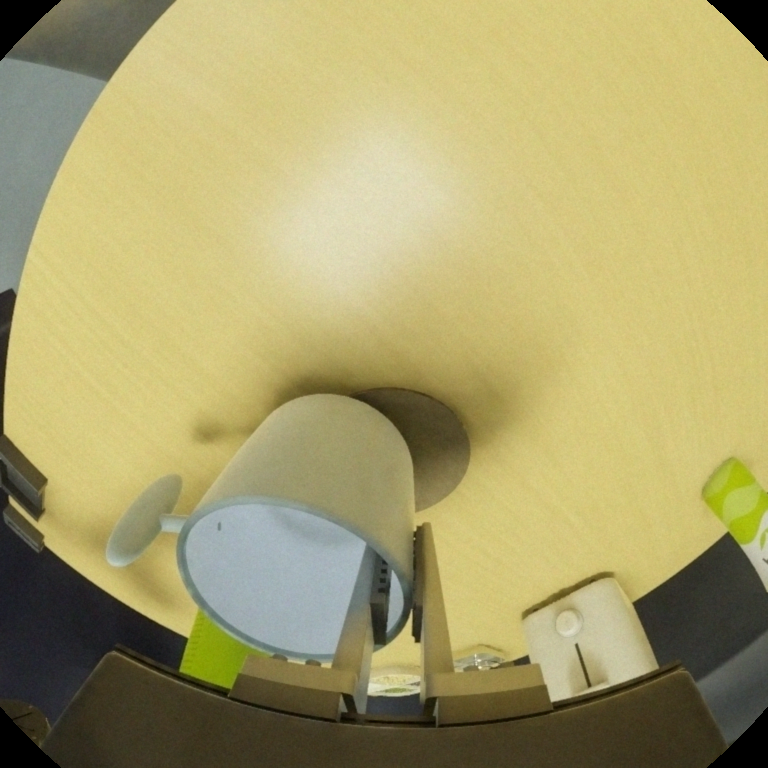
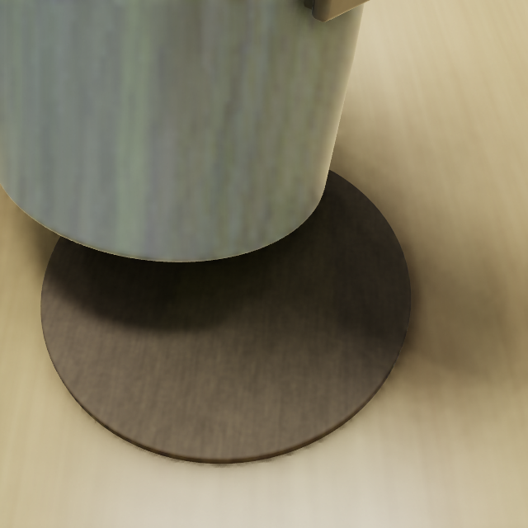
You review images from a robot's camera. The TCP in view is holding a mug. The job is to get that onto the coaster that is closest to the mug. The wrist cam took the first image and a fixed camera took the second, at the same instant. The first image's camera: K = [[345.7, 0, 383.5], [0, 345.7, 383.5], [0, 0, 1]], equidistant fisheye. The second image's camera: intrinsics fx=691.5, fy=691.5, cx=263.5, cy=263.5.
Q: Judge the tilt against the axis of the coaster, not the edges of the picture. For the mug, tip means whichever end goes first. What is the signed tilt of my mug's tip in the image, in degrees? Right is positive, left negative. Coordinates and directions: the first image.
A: 3°

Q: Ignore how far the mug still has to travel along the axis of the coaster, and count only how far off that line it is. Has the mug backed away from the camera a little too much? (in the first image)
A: No

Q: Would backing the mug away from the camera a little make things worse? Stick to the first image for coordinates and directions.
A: No

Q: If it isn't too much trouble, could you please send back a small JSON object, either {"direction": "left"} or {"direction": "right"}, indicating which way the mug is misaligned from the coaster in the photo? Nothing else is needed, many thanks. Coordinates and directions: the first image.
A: {"direction": "left"}

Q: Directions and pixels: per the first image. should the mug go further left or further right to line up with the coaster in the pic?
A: further right

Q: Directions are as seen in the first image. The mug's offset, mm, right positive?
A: -32.6 mm

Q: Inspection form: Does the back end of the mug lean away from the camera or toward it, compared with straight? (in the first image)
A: The back end leans 16° toward the camera.
